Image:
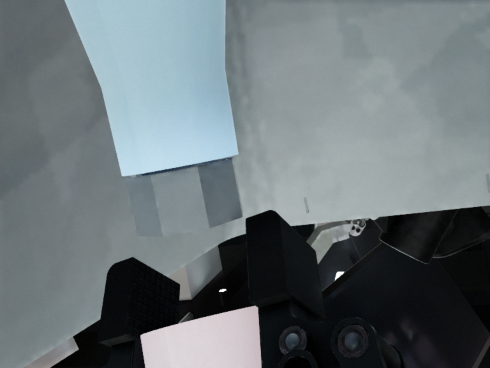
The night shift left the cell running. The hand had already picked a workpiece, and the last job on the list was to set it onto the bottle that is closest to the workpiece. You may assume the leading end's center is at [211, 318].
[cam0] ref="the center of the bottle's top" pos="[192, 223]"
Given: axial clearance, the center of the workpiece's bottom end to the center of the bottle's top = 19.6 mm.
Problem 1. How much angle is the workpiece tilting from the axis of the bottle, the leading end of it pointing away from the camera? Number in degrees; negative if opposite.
22

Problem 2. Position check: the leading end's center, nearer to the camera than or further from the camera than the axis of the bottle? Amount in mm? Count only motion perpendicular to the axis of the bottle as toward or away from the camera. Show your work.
Leading end at [211, 318], bottle at [192, 223]
Gap along the axis ≈ 19.6 mm
Pushed straight on, it lands at [194, 228]
Its miss has a component of 5.7 px nearer to the camera
Scale that way ≈ 0.71 px/mm
Offset = 5.7 / 0.71 = 8.0 mm
=> nearer, 8.0 mm
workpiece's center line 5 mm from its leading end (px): [216, 342]
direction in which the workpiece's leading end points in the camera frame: [-0.23, -0.93, 0.29]
